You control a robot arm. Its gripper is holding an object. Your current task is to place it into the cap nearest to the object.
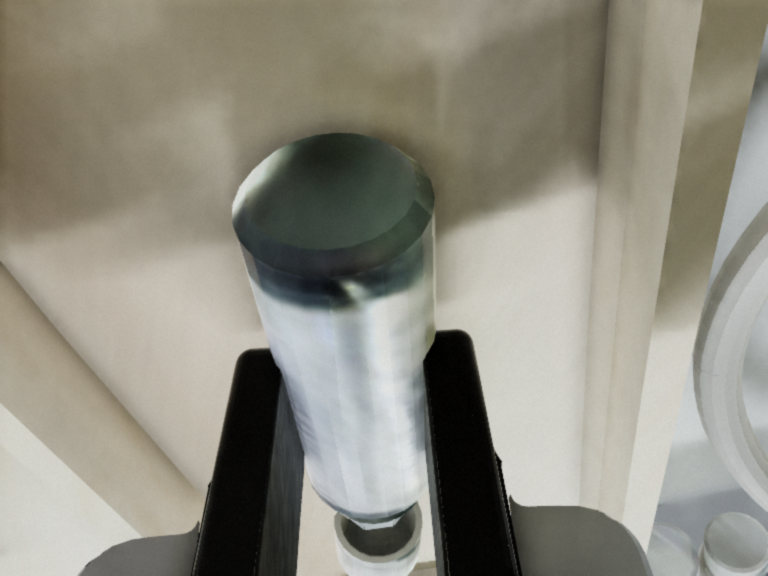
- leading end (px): (375, 494)
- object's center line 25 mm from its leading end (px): (364, 425)
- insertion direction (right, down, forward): [-0.01, 0.67, 0.75]
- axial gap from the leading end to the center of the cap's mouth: 15.2 mm
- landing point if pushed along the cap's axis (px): (375, 530)
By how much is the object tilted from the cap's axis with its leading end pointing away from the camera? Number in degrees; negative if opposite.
1.4
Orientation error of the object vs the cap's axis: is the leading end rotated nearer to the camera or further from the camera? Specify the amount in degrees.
1.4 degrees further
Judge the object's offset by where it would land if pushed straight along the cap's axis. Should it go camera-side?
No.
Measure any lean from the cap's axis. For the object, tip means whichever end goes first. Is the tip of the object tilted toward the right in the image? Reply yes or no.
yes
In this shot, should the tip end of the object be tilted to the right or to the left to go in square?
It should be tilted to the left.
